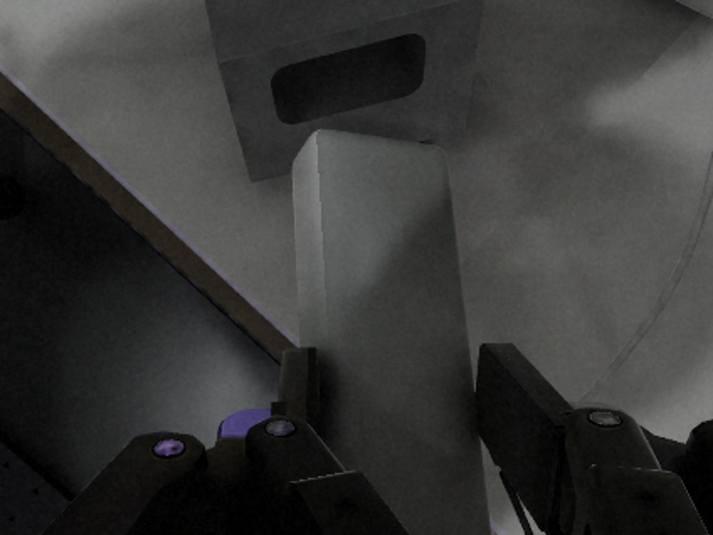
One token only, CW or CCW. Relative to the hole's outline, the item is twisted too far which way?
CW
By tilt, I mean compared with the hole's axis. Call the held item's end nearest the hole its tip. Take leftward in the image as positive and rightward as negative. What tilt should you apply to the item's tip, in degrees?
10°
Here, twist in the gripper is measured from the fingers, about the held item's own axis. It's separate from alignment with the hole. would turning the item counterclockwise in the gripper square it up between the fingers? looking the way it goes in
yes
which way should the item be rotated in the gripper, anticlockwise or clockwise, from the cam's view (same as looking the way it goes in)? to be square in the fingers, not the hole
anticlockwise
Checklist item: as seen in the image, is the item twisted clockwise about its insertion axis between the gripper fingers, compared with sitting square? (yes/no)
Yes
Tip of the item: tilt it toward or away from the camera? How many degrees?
Away, 5°
